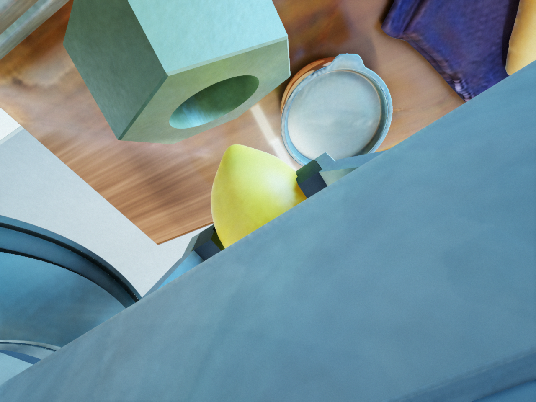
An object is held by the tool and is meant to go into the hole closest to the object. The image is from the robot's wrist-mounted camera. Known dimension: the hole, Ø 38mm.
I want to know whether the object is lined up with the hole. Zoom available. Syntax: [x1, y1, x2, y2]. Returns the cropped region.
[110, 30, 380, 300]
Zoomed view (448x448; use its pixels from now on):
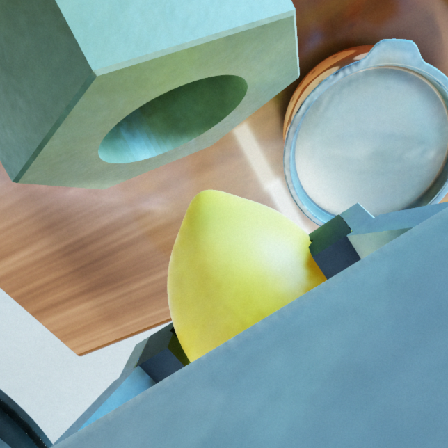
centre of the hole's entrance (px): (175, 123)
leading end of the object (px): (201, 191)
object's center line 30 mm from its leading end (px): (256, 303)
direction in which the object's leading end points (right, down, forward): [-0.44, -0.89, -0.08]
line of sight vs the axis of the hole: 72.9 deg
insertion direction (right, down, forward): [-0.45, -0.88, -0.12]
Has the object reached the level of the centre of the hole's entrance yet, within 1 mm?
no
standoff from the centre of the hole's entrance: 16.6 mm
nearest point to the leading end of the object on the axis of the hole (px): (208, 188)
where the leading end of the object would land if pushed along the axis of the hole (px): (167, 127)
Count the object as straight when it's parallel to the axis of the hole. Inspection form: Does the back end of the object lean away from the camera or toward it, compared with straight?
The back end leans 2.1° toward the camera.
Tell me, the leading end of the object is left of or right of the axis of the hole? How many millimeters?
left, 2.0 mm
